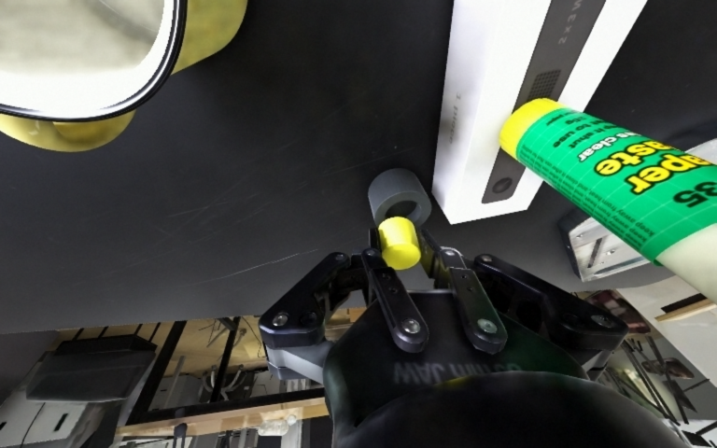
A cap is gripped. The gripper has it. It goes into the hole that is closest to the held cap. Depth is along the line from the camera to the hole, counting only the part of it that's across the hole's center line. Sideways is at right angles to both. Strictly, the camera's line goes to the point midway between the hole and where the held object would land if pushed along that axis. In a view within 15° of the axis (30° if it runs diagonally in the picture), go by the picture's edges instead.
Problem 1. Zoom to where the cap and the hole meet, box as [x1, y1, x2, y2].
[330, 170, 430, 270]
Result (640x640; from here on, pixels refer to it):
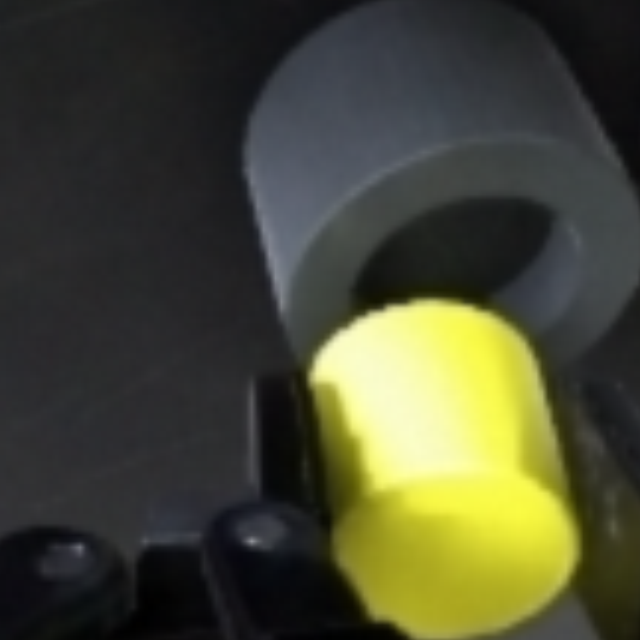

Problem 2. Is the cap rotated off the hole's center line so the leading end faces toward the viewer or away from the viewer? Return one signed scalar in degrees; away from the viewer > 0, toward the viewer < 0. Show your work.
If it were straight, the cap would be seen about 50° from end-on
It's seen about 43° from end-on
Its tail end leans 50 - 43 = 7° toward the viewer, so its leading end points away from the viewer
So: 7

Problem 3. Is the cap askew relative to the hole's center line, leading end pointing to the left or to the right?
Right

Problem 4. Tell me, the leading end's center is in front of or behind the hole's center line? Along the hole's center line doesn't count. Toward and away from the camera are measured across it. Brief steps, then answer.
Leading end at (420, 392), hole at (466, 288)
Gap along the axis ≈ 10.6 mm
Pushed straight in, it lands at (402, 335)
Its miss has a component of 22.2 px away from the viewer
Scale that way ≈ 5.06 px/mm
Offset = 22.2 / 5.06 = 4.4 mm
So: Behind

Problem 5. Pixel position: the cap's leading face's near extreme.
(389, 306)

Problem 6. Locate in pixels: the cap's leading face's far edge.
(449, 469)

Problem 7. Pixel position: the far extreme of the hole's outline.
(490, 361)

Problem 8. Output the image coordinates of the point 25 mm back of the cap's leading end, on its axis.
(446, 535)

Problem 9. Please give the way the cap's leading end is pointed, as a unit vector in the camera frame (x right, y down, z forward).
[0.02, -0.64, 0.77]

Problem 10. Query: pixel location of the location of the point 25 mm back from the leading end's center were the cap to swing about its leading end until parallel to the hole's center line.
(472, 547)
